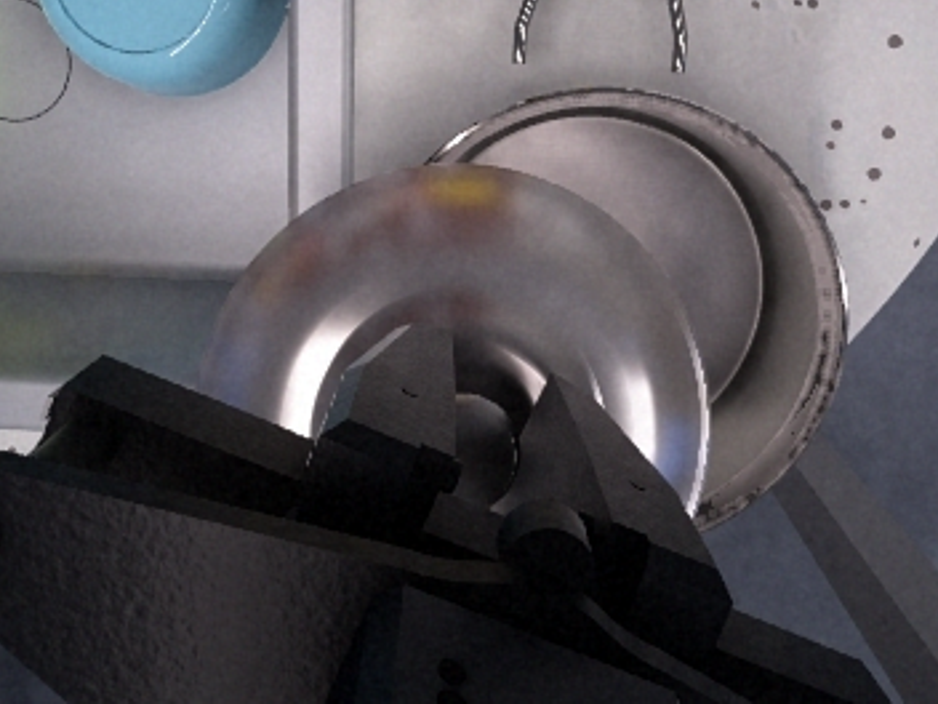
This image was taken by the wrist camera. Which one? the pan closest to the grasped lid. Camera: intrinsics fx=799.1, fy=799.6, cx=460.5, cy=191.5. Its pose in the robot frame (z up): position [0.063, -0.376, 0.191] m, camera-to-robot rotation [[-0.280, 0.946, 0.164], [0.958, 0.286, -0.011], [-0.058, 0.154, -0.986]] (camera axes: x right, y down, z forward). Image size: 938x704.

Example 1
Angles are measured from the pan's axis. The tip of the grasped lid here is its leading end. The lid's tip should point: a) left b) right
b

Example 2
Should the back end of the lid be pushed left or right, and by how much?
Left, 7°

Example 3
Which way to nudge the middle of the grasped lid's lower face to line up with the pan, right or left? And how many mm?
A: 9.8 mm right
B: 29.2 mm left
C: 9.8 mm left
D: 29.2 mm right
D

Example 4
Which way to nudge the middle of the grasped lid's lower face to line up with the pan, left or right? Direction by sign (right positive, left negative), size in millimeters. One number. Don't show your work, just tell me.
29.2

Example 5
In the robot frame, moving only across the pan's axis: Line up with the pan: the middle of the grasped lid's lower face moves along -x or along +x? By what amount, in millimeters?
-x, 20.9 mm

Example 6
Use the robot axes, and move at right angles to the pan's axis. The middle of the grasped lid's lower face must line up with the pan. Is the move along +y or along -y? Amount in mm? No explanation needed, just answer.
+y, 23.3 mm

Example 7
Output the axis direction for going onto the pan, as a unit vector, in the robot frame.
[0.00, 0.00, -1.00]

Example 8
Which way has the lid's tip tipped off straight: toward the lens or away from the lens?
Away from the lens, by 11°.

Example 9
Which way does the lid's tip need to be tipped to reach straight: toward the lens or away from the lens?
Toward the lens, by 11°.

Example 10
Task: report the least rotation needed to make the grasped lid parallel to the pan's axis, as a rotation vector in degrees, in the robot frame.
[3, 13, 0]

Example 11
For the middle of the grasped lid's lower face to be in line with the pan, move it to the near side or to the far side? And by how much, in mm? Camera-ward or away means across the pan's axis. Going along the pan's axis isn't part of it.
Near side, 11.2 mm

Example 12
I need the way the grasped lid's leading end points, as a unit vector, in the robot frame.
[0.22, -0.05, -0.97]
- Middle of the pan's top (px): (599, 332)
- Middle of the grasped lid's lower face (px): (455, 420)
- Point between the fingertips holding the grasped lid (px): (471, 416)
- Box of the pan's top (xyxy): [357, 85, 851, 556]
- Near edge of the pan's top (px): (585, 85)
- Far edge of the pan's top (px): (612, 557)
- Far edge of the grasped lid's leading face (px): (480, 684)
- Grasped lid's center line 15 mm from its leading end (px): (460, 441)
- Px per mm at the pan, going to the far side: 4.8
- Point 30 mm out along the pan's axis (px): (619, 391)
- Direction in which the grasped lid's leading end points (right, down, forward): [-0.05, 0.05, 1.00]
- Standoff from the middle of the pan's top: 13.4 mm
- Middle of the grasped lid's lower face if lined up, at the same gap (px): (607, 355)
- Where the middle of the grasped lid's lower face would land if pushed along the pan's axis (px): (460, 392)
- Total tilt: 13°
